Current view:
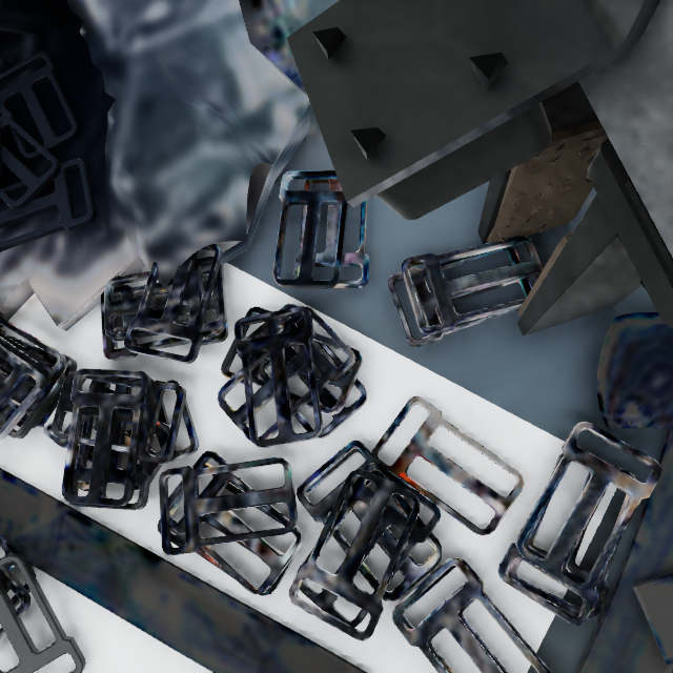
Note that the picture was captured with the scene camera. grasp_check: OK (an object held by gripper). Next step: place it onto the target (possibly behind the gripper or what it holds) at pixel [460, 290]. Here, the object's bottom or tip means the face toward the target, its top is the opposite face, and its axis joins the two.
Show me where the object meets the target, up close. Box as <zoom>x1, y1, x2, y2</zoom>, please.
<zoom>320, 100, 620, 400</zoom>
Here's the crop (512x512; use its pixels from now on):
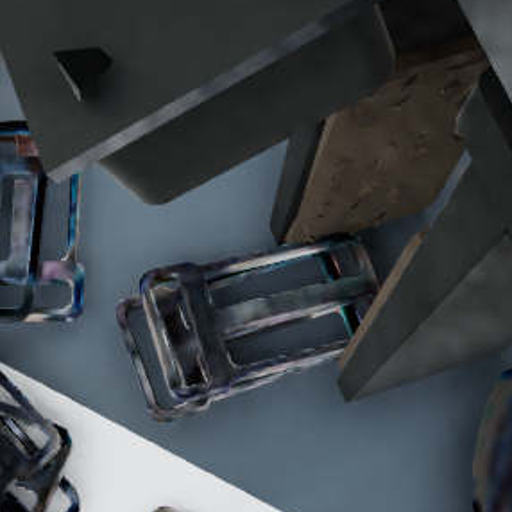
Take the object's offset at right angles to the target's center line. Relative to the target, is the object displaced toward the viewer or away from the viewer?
Away from the viewer
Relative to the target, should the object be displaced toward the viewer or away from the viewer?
Toward the viewer
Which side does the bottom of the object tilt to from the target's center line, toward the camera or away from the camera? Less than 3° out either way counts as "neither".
neither
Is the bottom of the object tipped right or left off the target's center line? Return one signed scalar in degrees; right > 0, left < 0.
-5
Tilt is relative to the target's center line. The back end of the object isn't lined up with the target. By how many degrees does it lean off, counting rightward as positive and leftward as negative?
+5°
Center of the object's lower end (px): [264, 313]
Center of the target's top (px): [239, 325]
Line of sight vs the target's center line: 21°
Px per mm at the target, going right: 6.4
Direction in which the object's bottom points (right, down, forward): [0.07, 0.30, 0.95]
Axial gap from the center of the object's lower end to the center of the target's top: 2.0 mm
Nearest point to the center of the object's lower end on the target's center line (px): [240, 321]
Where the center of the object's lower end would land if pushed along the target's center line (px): [264, 318]
